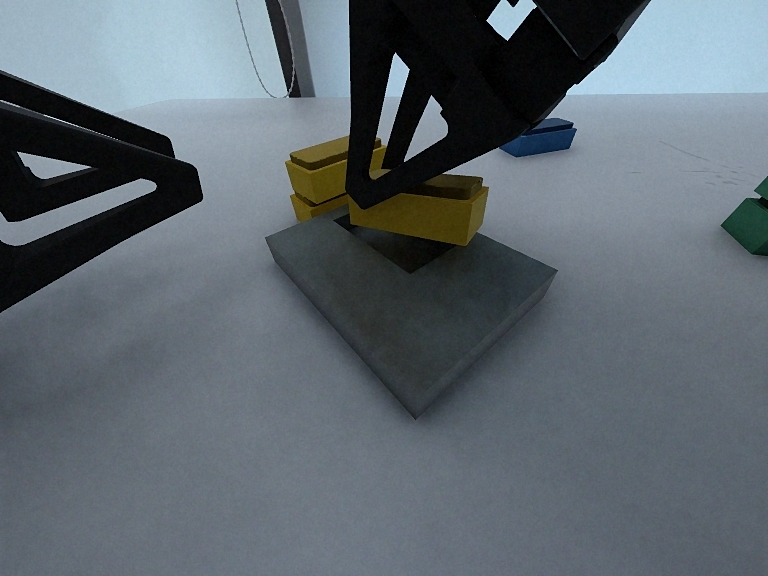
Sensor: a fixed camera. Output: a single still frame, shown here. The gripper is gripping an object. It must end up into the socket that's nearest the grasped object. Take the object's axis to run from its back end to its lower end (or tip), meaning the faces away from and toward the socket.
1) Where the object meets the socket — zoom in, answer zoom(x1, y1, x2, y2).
zoom(260, 80, 570, 390)
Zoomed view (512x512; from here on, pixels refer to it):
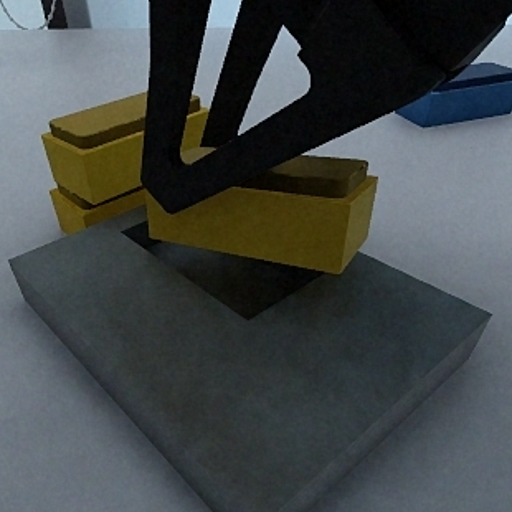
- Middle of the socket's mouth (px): (217, 249)
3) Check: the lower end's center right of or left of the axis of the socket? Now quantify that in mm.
Right, 13.2 mm
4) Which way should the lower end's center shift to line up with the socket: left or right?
Left
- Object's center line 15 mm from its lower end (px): (258, 191)
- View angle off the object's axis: 70°
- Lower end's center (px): (256, 238)
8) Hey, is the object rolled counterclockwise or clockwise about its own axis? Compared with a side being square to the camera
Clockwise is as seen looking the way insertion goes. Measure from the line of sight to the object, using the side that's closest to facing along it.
Clockwise
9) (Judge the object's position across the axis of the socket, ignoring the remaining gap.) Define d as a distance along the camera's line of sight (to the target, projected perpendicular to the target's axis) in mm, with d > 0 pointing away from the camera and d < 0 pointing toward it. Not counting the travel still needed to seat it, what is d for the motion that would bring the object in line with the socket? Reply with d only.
4.3
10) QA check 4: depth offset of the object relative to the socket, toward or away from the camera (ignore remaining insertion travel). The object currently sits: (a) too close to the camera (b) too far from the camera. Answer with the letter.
a
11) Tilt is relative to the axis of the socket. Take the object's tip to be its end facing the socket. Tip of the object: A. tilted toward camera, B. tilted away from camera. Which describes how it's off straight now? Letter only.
A
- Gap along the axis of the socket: 6.6 mm
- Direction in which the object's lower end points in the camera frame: [0.02, 0.84, 0.55]
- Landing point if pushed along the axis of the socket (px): (255, 255)
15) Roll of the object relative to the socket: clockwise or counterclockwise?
Counterclockwise
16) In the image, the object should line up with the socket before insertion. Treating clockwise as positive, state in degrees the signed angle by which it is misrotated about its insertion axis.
-21°
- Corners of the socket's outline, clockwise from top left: (120, 231), (196, 199), (330, 269), (247, 321)
